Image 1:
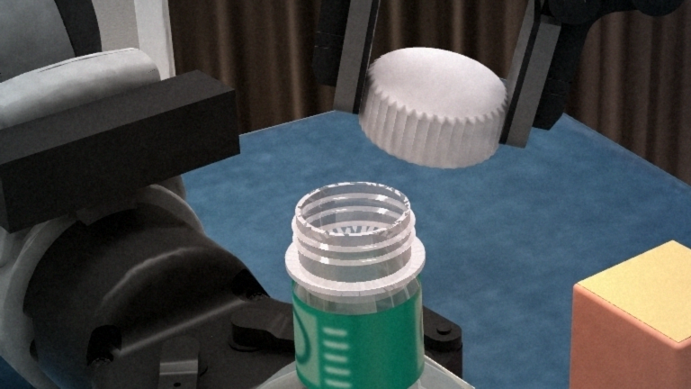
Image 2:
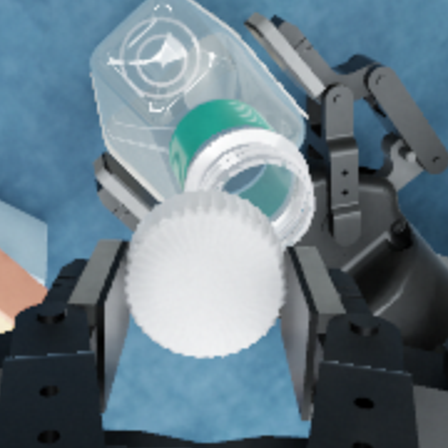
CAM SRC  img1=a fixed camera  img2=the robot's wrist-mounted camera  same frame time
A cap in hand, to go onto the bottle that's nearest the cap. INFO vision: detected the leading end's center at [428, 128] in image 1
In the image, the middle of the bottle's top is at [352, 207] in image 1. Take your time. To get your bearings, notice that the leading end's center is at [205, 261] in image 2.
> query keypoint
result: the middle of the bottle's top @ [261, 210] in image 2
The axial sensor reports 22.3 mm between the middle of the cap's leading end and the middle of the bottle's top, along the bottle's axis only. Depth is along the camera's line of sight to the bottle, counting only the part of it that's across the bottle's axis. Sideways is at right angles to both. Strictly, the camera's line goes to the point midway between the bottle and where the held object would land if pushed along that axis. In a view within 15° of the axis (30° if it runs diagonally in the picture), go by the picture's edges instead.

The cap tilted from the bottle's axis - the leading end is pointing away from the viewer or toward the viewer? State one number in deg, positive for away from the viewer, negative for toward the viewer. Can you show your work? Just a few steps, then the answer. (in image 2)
Leading end at [205, 261]
10 mm back along its center line: [205, 279]
If it were straight, that would be at [214, 283]
The difference has a component of 7.2 px toward the viewer
At about 3.79 px/mm, that's 7.2 / 3.79 = 1.9 mm
Its rear end leans asin(1.9 / 10) = 11° that way, so its leading end points away from the viewer
Answer: 11
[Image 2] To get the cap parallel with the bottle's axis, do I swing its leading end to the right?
no
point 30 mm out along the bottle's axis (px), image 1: [348, 103]
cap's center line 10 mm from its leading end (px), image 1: [436, 94]
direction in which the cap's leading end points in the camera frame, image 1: [-0.16, 0.81, 0.56]
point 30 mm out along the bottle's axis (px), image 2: [297, 264]
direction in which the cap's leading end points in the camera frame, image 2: [0.02, -0.27, 0.96]
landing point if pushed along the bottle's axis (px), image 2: [188, 221]
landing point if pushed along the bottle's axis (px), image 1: [430, 205]
